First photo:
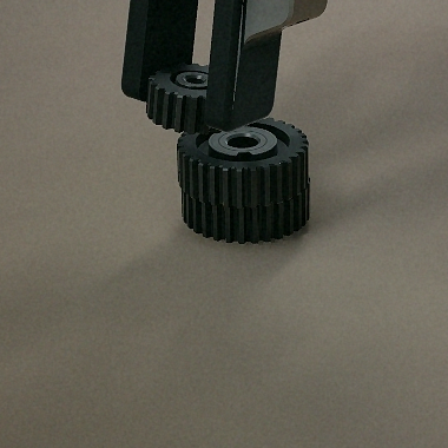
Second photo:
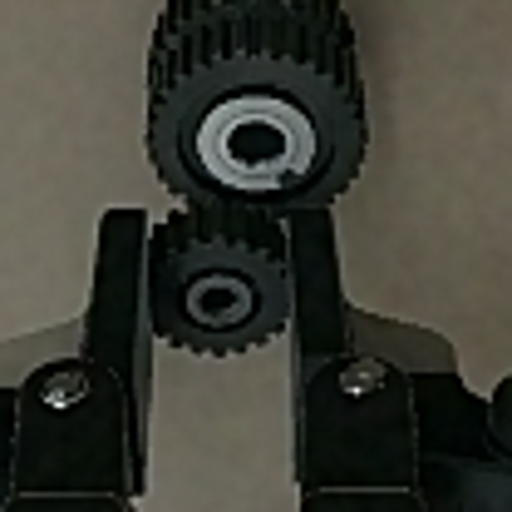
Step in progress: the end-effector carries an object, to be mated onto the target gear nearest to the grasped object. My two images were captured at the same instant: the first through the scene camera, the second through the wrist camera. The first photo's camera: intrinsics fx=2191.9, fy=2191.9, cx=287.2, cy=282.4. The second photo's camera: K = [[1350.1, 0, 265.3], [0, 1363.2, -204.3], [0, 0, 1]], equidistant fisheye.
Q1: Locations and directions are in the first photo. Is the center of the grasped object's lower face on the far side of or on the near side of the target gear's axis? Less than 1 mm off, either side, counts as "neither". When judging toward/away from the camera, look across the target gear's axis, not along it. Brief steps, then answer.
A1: The first photo: leading end at (191, 116), target gear at (242, 140)
The second photo: leading end at (216, 259), target gear at (256, 144)
Let g be the gap along the axis, d the offset away from the first photo's camera, and s the offset to the right in the first photo
s ≈ -12.3 mm
In the first photo it looks 5.9 mm out along the axis: 0.91 g + 0.42 d + 0.01 s = 5.9
In the second photo it looks 16.9 mm out along the axis: 0.6 g - 0.64 d - 0.48 s = 16.9
Solving: g = 10.2 mm, d = -7.7 mm
Final answer: near side
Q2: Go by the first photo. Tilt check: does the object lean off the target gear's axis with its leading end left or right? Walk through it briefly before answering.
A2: Leading end at (191, 116)
10 mm back along its center line: (195, 78)
If it were straight, that would be at (190, 78)
The difference has a component of 4.3 px right
At about 4.18 px/mm, that's 4.3 / 4.18 = 1.0 mm
Its tail end leans asin(1.0 / 10) = 6° that way, so its leading end points left
Final answer: left
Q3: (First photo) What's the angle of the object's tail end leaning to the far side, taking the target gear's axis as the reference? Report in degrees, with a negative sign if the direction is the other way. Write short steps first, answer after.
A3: Leading end at (191, 116)
10 mm back along its center line: (195, 78)
If it were straight, that would be at (190, 78)
The difference has a component of 0.3 px to the far side
At about 1.65 px/mm, that's 0.3 / 1.65 = 0.2 mm
Its tail end leans asin(0.2 / 10) = 1° that way, so its leading end points to the near side
Final answer: 1
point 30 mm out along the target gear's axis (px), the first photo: (241, 27)
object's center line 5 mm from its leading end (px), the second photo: (217, 280)
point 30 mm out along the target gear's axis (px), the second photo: (252, 285)
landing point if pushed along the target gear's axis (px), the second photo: (219, 214)
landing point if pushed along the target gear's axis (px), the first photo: (192, 154)
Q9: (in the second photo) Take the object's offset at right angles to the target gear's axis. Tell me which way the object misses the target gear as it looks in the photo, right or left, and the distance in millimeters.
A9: Left, 5.0 millimeters
